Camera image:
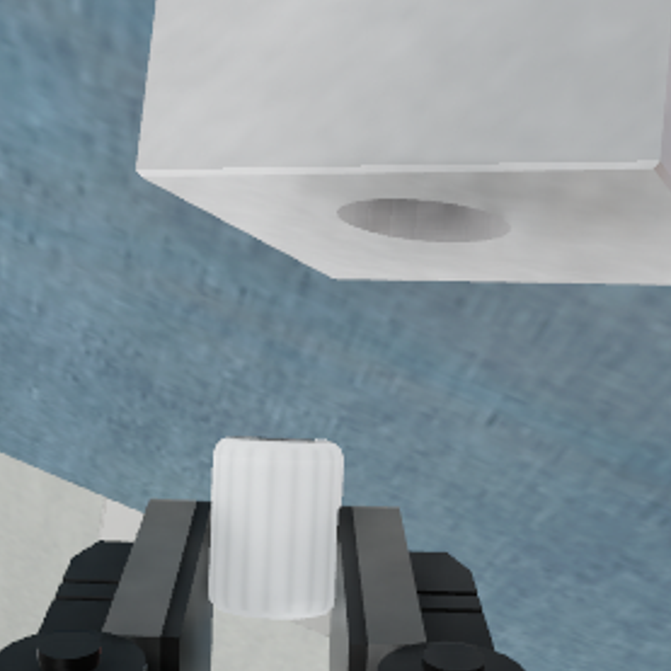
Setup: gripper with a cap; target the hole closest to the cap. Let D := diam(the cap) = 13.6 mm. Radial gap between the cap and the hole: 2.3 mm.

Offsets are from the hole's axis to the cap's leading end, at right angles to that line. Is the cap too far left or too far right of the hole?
left
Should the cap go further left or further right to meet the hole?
right
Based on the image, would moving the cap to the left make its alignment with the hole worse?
Yes
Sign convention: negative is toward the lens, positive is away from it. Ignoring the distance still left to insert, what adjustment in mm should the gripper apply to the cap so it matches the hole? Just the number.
-2.9
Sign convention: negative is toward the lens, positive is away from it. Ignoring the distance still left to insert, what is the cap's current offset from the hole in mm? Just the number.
2.9
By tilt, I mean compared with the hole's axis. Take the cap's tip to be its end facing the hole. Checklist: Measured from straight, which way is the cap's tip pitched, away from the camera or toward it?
The tip is pitched 6° toward the camera.
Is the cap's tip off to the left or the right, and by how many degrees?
The left, 4°
